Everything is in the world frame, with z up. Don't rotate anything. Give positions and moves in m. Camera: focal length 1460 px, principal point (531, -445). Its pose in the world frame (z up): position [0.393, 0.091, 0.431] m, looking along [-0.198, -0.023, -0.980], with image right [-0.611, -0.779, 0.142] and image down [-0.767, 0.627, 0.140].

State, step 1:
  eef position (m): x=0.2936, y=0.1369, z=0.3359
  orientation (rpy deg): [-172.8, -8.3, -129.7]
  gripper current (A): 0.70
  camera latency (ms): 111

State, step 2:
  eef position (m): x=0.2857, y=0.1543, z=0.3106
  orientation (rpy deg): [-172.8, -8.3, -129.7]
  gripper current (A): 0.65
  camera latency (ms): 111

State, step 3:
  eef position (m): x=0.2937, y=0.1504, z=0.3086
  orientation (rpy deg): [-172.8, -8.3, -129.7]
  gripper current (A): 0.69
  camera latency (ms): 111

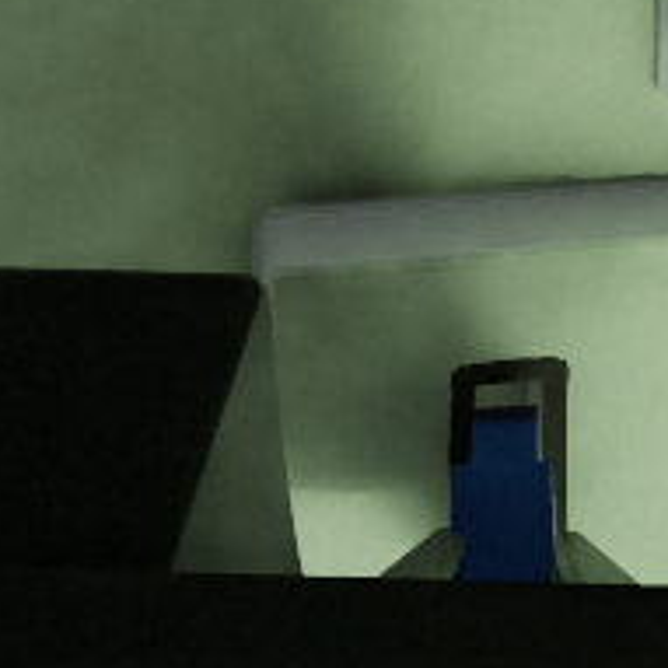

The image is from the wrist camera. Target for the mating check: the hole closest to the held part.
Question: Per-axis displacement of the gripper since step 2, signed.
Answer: x=0.0080, y=-0.0039, z=-0.0020
